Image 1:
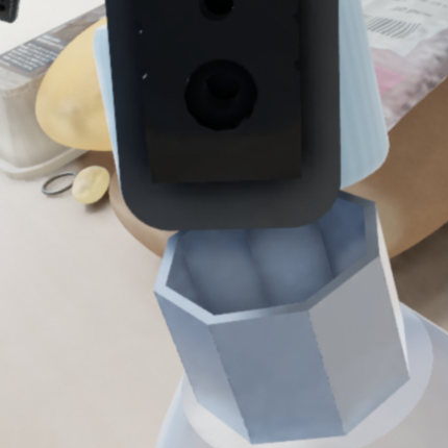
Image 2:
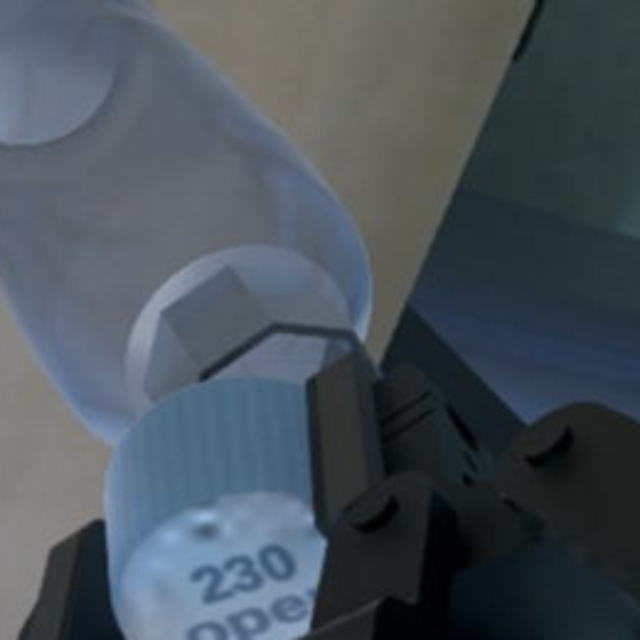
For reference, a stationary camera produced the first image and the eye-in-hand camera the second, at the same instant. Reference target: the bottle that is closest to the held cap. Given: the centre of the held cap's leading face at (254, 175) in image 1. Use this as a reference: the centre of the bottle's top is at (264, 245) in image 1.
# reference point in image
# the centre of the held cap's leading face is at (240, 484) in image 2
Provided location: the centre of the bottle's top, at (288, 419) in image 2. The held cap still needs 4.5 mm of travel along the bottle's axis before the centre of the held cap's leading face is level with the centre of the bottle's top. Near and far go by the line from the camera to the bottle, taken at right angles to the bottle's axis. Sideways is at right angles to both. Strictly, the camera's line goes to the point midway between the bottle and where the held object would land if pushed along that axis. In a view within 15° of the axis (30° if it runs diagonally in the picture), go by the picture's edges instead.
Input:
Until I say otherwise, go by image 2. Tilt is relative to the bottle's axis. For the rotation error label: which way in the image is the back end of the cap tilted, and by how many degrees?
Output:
Left, 15°

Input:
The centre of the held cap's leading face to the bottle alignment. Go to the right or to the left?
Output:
Right

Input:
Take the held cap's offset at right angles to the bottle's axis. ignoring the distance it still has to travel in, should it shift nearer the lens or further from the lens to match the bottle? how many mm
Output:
nearer the lens, 1.1 mm

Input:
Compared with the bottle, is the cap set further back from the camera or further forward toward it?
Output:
Further back
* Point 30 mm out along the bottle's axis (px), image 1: (191, 13)
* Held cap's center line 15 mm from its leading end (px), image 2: (250, 559)
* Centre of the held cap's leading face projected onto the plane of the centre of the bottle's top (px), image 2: (229, 466)
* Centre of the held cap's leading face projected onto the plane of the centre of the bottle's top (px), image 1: (263, 204)

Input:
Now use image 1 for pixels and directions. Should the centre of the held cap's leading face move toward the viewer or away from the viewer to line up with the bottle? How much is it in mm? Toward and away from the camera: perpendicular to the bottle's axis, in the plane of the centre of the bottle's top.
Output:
Toward, 9.5 mm

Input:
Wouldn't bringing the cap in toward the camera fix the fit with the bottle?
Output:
Yes
